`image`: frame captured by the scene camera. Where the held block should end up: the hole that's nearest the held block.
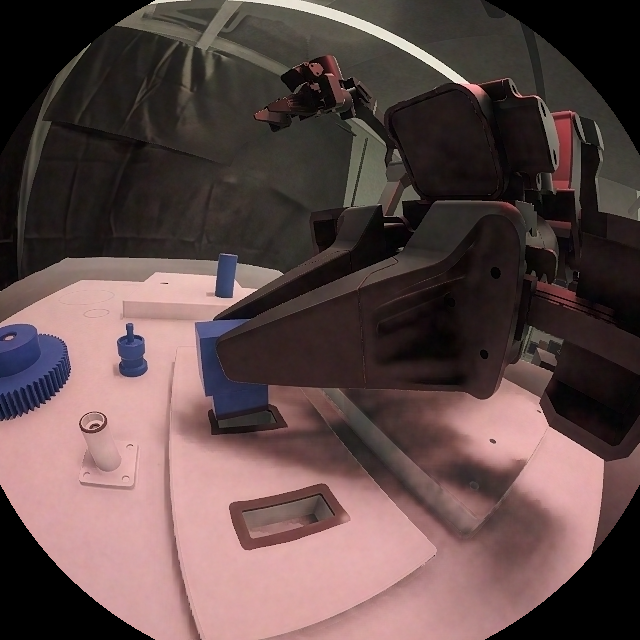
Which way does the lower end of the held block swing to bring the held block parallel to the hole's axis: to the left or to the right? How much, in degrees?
Left, 5°
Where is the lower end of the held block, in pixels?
(239, 408)
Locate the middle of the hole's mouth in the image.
(245, 415)
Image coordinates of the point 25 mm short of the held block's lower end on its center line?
(235, 332)
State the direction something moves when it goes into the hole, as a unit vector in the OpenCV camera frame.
[-0.18, 0.95, 0.26]
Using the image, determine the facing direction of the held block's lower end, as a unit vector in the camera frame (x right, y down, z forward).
[-0.09, 0.95, 0.29]
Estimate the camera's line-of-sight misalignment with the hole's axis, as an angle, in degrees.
51°
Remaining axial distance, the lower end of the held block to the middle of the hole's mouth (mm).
3.2 mm
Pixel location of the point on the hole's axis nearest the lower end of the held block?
(245, 407)
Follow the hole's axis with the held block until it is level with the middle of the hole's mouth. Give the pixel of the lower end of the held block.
(239, 415)
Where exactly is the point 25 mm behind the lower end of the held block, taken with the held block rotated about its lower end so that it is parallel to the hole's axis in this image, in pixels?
(243, 332)
